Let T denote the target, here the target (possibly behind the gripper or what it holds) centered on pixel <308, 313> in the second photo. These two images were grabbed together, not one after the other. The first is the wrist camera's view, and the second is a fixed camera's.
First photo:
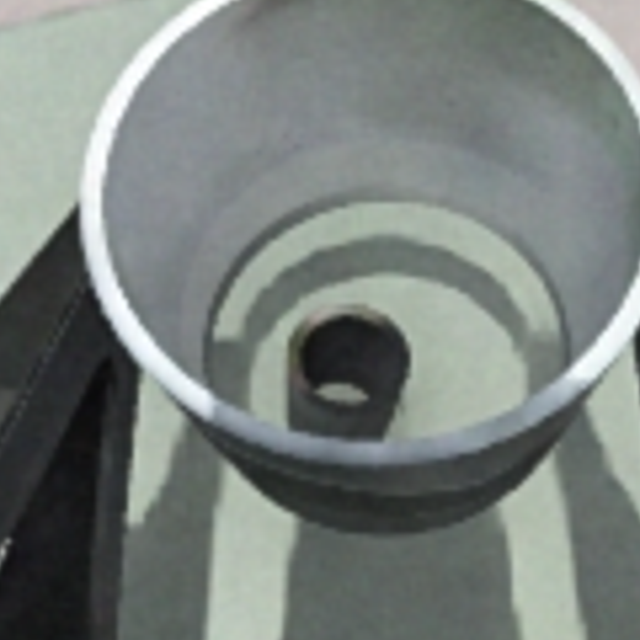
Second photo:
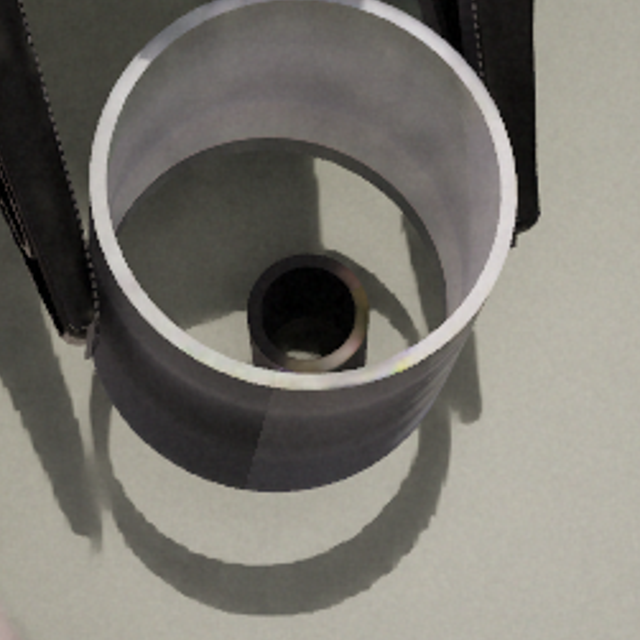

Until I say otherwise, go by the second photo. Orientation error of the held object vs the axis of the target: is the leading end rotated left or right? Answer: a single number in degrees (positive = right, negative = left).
-5
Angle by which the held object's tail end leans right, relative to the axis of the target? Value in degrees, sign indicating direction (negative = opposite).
5
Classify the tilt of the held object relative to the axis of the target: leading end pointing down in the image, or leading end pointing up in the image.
down
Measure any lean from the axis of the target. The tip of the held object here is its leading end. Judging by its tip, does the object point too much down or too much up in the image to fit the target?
down
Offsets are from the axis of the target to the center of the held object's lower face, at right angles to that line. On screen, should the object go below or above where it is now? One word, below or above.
above
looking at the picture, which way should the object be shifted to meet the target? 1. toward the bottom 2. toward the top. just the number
2
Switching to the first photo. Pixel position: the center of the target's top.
[348, 357]
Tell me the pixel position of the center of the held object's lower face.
[386, 354]
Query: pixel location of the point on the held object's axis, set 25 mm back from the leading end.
[383, 296]
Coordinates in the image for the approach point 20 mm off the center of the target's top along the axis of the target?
[357, 307]
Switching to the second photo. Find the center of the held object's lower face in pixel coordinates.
[272, 312]
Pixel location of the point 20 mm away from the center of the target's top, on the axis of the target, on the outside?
[307, 282]
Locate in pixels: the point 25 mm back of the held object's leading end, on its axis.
[285, 261]
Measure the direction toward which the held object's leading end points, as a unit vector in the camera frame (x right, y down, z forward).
[-0.16, 0.26, 0.95]
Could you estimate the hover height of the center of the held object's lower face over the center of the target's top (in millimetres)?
3.3
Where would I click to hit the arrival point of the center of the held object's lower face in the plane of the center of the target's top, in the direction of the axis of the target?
[272, 317]
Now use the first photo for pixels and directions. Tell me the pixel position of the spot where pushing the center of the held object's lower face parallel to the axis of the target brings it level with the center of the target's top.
[384, 361]
